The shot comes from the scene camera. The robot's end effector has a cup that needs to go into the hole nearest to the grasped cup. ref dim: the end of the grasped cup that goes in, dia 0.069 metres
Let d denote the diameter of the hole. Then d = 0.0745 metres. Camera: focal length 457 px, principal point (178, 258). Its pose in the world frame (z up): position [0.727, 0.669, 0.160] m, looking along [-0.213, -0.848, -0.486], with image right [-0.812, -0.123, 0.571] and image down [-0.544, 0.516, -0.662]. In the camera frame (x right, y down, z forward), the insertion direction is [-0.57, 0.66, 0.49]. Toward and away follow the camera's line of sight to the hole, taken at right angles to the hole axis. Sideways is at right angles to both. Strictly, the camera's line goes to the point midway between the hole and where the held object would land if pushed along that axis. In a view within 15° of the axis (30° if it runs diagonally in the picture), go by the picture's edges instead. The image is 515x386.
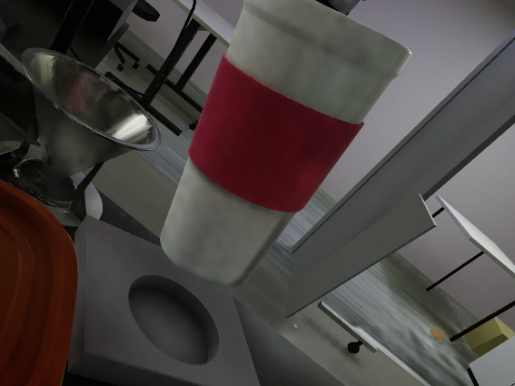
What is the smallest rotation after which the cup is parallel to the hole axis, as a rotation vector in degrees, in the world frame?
[0, -13, 0]

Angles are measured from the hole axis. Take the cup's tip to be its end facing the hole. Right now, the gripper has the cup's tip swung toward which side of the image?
Right

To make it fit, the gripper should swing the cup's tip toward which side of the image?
Left

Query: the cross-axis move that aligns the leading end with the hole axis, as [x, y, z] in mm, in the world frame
[-5.3, 28.5, 0.0]

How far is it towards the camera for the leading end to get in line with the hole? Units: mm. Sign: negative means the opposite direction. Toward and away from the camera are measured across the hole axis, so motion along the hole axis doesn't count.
25.4

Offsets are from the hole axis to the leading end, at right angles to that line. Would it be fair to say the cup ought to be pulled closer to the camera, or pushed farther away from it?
pulled
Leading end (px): (204, 255)
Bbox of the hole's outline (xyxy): [128, 275, 219, 364]
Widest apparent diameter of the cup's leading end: 98 px
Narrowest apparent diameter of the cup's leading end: 48 px
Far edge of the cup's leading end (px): (220, 239)
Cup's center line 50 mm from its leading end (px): (237, 194)
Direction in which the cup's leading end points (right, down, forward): [-0.38, 0.77, 0.52]
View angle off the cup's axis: 61°
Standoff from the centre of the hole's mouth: 36.7 mm
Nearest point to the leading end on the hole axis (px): (208, 282)
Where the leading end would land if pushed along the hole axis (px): (174, 288)
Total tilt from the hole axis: 13°
